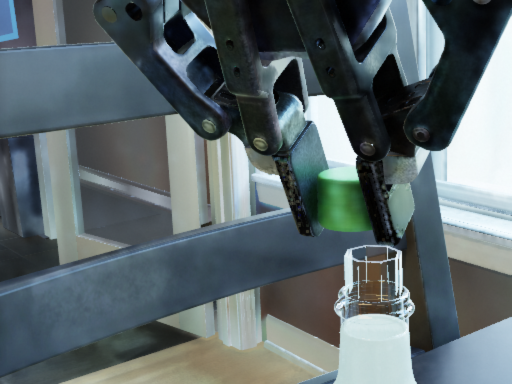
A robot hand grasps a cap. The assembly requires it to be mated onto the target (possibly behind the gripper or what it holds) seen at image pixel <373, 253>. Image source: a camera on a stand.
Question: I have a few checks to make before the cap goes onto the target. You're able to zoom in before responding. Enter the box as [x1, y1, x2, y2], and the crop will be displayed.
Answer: [250, 150, 430, 330]
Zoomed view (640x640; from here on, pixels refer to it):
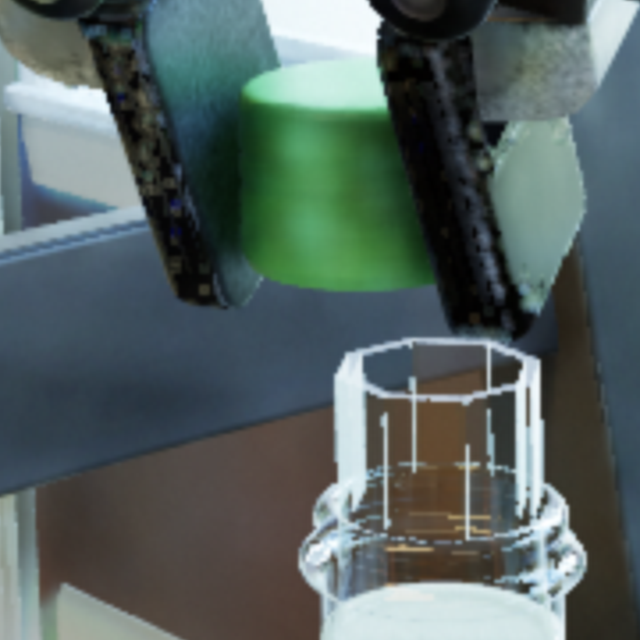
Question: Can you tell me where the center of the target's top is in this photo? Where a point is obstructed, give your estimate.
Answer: (437, 368)
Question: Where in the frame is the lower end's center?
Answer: (369, 255)
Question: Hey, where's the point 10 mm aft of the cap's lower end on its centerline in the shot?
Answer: (366, 158)
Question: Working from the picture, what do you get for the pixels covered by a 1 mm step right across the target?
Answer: 10.3
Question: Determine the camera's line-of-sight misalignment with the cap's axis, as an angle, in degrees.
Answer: 74.0°
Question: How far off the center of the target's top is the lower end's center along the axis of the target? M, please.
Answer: 0.010 m
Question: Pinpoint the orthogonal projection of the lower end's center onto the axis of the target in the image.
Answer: (435, 268)
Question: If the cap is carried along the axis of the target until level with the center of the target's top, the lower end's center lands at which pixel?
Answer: (372, 353)
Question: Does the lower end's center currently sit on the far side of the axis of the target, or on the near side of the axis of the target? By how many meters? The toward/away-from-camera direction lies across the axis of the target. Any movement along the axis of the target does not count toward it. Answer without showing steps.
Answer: Far side, 0.005 m
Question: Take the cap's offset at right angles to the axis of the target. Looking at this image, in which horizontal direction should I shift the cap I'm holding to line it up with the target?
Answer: To the right.
